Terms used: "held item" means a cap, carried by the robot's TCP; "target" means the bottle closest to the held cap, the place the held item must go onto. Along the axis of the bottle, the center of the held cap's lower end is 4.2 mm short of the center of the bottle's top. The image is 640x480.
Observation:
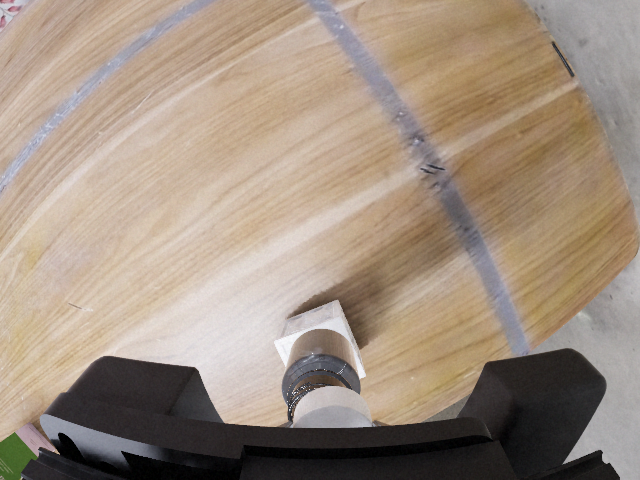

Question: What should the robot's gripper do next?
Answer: Move the cap 0.0060 m to the left and 0.0021 m away from the viewer. Then guide it straight on.
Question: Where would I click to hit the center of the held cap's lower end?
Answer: [332, 418]
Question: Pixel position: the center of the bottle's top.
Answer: [320, 417]
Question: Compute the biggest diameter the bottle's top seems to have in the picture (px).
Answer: 66
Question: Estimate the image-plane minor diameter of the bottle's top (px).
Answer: 52
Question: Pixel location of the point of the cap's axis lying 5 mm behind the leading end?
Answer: [332, 423]
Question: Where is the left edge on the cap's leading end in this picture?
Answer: [294, 417]
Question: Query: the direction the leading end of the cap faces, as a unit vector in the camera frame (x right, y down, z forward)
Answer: [0.01, -0.04, 1.00]
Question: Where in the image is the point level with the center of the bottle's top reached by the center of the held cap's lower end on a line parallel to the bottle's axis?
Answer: [332, 413]
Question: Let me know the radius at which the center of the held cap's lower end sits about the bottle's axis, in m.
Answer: 0.0063
